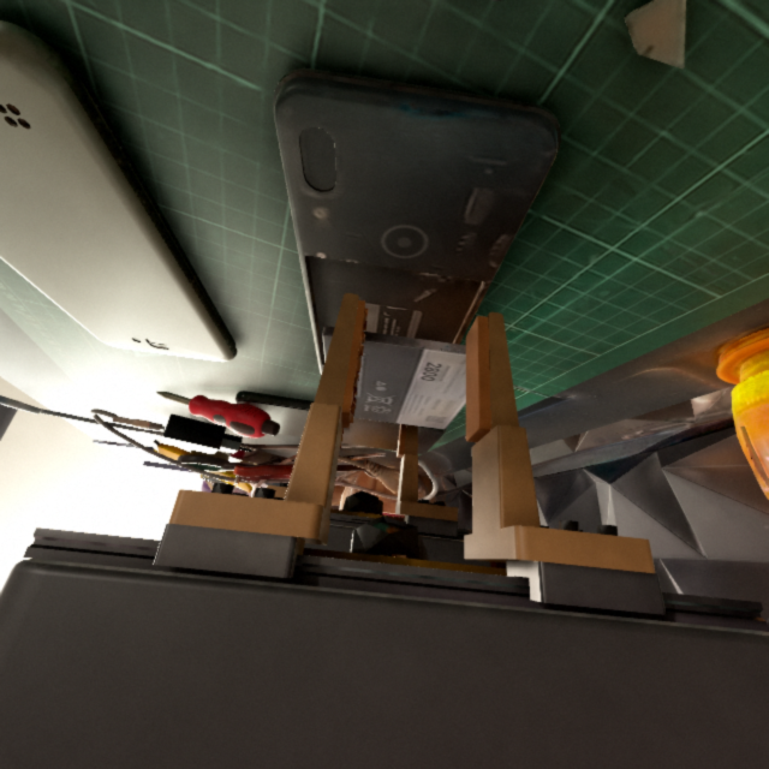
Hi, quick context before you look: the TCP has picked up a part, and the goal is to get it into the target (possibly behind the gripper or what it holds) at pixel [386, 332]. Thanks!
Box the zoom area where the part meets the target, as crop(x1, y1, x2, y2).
crop(240, 180, 600, 540)
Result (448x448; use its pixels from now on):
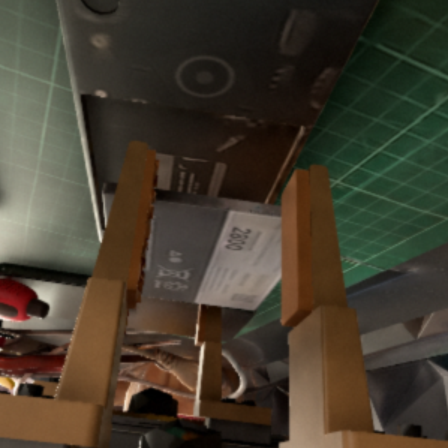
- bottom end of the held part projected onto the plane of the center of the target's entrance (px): (203, 198)
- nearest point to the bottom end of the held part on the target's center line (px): (173, 248)
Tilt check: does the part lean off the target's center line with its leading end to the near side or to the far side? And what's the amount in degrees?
0 deg
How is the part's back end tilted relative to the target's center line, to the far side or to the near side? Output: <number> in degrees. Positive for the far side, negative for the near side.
0
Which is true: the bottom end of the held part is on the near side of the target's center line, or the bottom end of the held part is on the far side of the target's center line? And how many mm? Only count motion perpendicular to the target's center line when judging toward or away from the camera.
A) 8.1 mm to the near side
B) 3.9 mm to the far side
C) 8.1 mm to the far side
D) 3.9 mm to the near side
B
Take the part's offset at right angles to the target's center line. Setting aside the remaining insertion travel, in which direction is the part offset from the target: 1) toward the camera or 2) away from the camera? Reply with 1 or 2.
2
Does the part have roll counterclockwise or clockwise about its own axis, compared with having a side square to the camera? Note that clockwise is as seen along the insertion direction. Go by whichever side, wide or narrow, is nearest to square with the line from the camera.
clockwise
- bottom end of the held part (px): (197, 255)
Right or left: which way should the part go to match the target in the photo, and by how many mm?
Left, 7.9 mm
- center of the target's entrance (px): (181, 189)
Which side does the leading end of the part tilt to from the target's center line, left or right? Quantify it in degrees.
left, 1 deg
